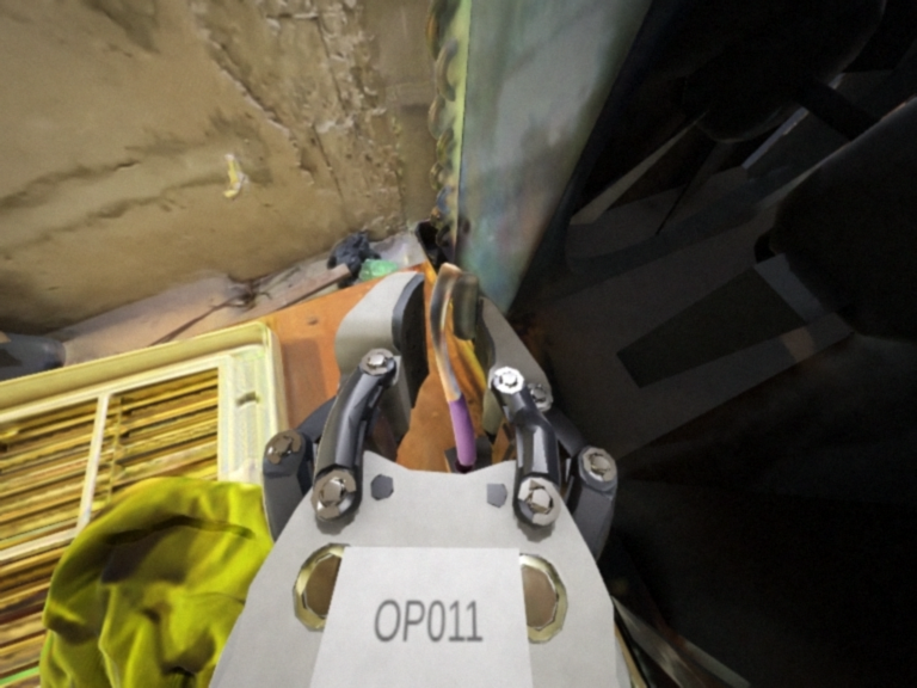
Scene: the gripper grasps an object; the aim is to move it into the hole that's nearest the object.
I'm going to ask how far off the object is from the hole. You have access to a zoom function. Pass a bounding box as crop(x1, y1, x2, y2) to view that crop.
crop(410, 380, 530, 500)
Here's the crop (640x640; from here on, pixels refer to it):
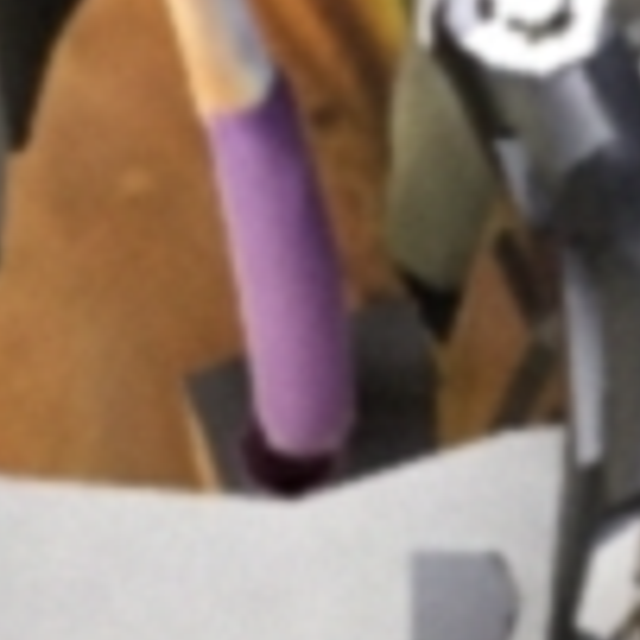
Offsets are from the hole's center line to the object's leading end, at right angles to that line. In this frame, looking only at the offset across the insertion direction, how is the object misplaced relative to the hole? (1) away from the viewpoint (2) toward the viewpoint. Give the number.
1
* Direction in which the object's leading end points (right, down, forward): [0.08, 0.79, 0.60]
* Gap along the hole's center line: 0 mm
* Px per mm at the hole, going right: 7.6
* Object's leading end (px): (306, 414)
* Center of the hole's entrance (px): (290, 447)
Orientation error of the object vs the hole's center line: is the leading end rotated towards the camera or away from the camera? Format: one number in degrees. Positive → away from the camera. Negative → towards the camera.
-1
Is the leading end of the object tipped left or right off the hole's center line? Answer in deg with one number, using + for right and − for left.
0
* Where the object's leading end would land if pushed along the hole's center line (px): (307, 416)
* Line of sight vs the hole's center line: 29 degrees
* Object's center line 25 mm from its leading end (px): (293, 301)
